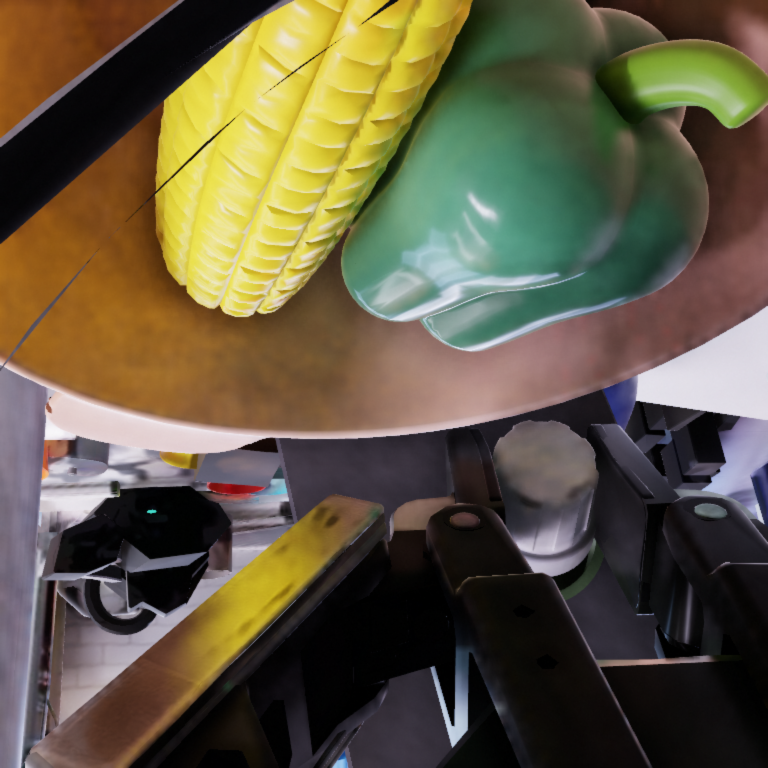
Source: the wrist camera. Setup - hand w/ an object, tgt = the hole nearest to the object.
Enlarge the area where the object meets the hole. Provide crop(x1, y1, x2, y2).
crop(390, 380, 650, 640)
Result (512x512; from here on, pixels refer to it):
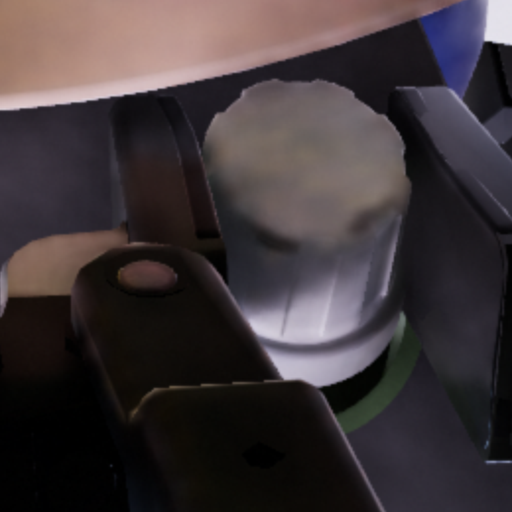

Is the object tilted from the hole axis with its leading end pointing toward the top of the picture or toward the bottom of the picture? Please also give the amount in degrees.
down, 15 degrees

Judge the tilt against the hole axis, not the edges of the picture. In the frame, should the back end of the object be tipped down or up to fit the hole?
down

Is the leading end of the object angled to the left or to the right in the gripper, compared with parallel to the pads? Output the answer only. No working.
right

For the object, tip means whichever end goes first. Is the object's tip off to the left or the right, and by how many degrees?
The left, 4°

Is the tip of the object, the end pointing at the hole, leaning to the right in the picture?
No

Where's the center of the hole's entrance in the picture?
[278, 294]

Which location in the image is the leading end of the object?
[283, 281]

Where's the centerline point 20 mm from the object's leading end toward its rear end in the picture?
[303, 183]

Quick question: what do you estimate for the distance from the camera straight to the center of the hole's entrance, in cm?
18.2 cm

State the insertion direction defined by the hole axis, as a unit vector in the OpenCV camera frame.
[0.12, 0.38, 0.92]

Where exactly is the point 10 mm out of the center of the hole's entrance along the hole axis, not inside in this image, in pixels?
[283, 273]

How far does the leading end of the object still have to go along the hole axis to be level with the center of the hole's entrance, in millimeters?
Hard to tell when looking along the axis: about 0 to 14 mm. A look from the side would help.

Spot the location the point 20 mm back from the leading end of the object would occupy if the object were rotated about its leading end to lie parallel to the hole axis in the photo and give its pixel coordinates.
[294, 235]

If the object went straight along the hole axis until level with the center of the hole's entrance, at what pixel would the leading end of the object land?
[280, 293]

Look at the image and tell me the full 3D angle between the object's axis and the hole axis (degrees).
16 degrees
